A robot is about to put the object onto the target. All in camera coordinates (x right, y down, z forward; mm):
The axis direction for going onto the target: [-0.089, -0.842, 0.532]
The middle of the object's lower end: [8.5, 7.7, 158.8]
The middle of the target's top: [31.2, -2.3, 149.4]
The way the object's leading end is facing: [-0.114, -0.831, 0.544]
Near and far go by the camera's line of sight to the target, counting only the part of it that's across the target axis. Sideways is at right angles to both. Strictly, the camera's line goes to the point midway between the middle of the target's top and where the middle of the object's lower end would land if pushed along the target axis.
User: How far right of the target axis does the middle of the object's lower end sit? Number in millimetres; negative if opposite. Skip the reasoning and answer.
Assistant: -25
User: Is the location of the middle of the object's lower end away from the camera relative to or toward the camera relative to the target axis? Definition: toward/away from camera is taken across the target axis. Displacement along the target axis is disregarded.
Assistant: Away
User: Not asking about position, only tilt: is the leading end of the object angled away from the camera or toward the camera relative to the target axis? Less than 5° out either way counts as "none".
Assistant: none
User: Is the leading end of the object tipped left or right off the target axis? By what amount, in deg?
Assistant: Left, 2°
